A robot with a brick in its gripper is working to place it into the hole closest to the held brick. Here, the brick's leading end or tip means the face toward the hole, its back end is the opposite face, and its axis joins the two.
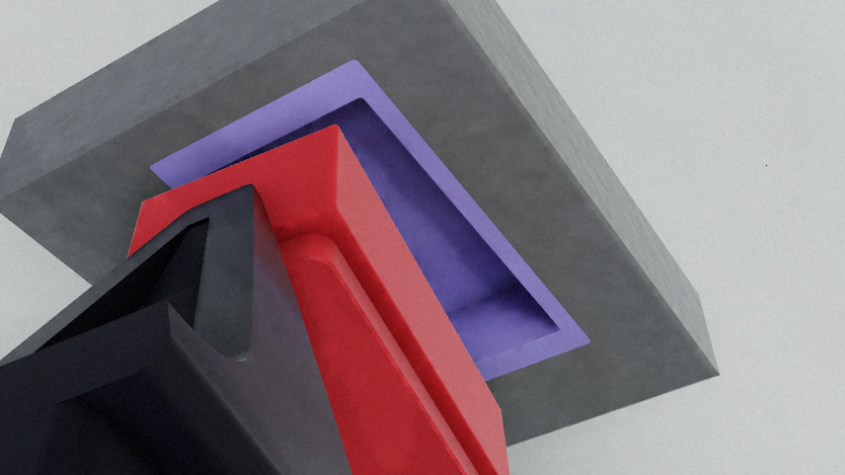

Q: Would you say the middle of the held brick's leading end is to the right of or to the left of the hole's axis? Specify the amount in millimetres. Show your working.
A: Leading end at [335, 314], hole at [388, 261]
Gap along the axis ≈ 14.6 mm
Pushed straight in, it lands at [338, 246]
Its miss has a component of 49.8 px to the left
Scale that way ≈ 5.97 px/mm
Offset = 49.8 / 5.97 = 8.3 mm
Final answer: 8.3 mm left
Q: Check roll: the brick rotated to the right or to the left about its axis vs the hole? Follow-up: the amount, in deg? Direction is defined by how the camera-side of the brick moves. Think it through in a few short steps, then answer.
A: Across its leading end, its midline runs from [246, 345] to [427, 281]
Matched to the hole, that would run from [254, 355] to [420, 271]
So it's rolled about 8° to the right
Final answer: 8° right
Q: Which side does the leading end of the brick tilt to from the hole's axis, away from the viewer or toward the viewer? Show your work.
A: If it were straight, the brick would be seen about 51° from end-on
It's seen about 42° from end-on
Its back end leans 51 - 42 = 9° toward the viewer, so its leading end points away from the viewer
Final answer: away
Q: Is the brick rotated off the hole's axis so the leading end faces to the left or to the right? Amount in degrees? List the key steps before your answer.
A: Leading end at [335, 314]
10 mm back along its center line: [334, 359]
If it were straight, that would be at [333, 366]
The difference has a component of 1.2 px to the right
At about 6.67 px/mm, that's 1.2 / 6.67 = 0.2 mm
Its back end leans asin(0.2 / 10) = 1° that way, so its leading end points to the left
Final answer: 1° left
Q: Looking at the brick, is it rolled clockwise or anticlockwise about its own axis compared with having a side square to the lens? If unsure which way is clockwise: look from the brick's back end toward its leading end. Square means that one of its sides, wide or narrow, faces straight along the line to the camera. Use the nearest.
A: anticlockwise
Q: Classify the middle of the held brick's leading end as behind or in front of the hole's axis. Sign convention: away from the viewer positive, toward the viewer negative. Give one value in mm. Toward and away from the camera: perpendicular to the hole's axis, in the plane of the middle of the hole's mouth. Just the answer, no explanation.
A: -3.6
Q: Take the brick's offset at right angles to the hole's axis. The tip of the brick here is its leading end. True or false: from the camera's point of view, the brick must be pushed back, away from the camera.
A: True
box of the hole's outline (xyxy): [189, 96, 561, 387]
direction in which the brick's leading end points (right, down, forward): [-0.02, -0.59, 0.81]
